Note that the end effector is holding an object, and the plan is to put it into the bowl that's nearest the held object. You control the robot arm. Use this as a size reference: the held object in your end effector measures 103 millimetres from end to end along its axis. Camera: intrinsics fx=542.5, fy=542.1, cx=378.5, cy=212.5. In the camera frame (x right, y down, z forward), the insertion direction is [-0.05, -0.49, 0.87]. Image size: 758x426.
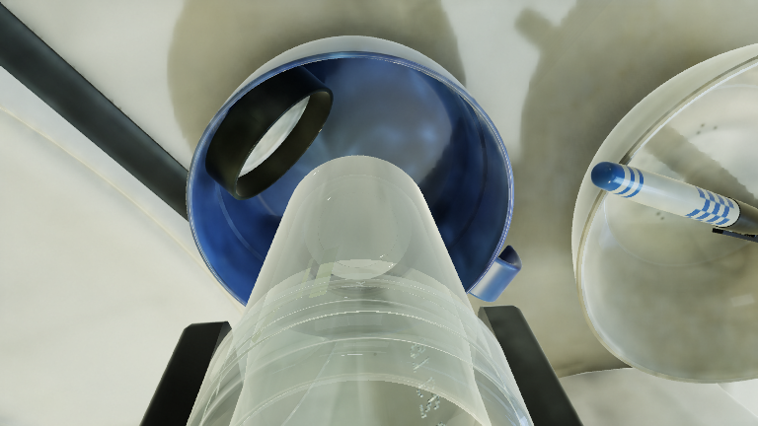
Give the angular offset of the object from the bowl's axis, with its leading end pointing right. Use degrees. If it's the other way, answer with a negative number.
0

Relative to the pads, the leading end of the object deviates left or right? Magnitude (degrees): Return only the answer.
1° right

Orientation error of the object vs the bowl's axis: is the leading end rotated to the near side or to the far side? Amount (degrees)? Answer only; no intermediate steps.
12° to the far side

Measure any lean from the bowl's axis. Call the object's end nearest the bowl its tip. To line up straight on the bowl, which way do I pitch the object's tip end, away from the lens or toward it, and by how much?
Toward the lens, 12°

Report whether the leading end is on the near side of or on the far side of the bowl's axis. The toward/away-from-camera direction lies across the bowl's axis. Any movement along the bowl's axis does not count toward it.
near side

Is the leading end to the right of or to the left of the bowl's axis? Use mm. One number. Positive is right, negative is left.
+1.4

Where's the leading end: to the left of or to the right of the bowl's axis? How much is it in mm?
1.4 mm right

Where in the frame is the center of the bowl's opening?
(353, 217)

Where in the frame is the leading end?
(357, 223)

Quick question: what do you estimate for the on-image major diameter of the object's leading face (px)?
141

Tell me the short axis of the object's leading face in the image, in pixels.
133

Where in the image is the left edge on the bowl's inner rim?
(192, 221)

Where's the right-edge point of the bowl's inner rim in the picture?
(509, 212)

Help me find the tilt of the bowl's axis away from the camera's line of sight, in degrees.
30

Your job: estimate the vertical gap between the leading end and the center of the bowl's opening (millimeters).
15.9

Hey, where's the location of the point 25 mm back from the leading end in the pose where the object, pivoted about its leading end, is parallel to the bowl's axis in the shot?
(359, 273)

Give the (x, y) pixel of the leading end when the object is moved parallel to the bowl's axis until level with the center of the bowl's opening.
(356, 198)
